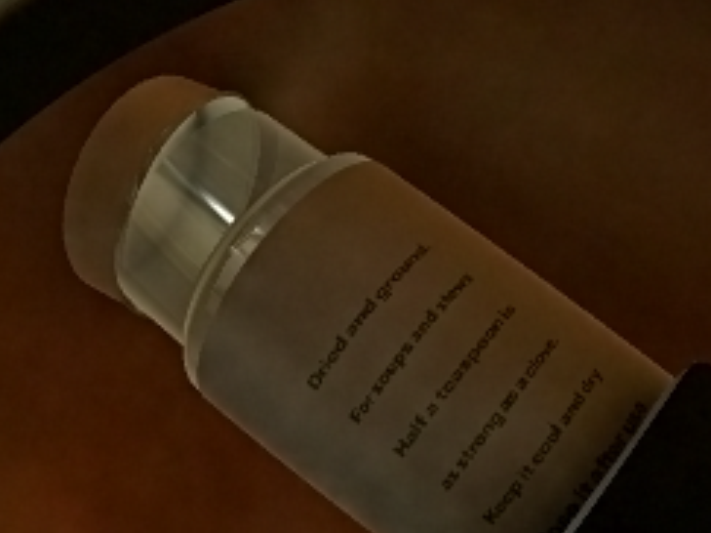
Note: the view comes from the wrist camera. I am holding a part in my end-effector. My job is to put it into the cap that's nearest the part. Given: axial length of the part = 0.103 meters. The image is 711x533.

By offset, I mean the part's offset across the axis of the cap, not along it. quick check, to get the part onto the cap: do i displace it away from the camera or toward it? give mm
away from the camera, 6.8 mm

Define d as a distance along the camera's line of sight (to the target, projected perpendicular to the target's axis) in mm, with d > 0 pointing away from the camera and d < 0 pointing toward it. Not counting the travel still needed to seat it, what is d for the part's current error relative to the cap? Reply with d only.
-6.8

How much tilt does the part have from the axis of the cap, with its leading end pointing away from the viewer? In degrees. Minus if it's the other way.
2

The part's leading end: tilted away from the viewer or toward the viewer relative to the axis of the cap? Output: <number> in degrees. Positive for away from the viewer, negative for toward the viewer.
2

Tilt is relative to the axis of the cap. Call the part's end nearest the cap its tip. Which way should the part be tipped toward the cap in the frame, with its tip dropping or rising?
dropping

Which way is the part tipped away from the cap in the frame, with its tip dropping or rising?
rising
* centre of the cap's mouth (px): (195, 207)
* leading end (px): (201, 209)
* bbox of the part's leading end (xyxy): [115, 109, 278, 302]
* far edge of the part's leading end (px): (244, 229)
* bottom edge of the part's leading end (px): (140, 302)
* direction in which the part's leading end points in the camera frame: [-0.80, -0.60, 0.03]
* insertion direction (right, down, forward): [-0.91, -0.41, 0.00]
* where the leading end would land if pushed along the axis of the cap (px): (178, 198)
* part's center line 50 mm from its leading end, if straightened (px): (490, 339)
